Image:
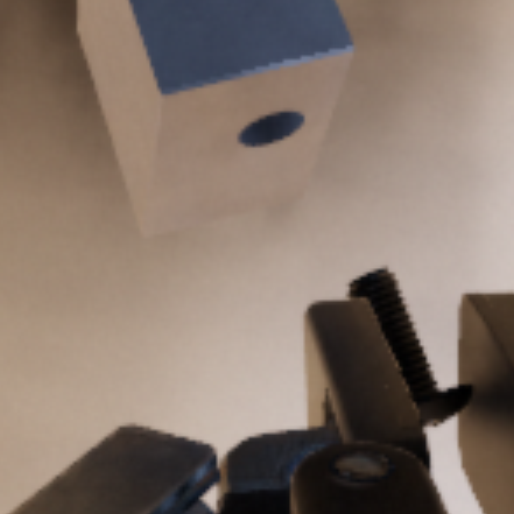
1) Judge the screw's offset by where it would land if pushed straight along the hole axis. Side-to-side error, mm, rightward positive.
4.5 mm
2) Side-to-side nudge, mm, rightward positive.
-4.5 mm
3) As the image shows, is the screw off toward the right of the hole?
Yes
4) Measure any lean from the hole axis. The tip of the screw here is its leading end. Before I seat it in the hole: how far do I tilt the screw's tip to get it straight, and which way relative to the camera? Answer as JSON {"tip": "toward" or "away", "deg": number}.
{"tip": "away", "deg": 9}
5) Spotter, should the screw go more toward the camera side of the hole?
Yes
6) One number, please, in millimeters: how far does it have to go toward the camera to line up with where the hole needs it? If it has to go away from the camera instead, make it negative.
+2.1 mm
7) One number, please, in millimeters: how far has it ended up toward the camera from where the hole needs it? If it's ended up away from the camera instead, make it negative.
-2.1 mm
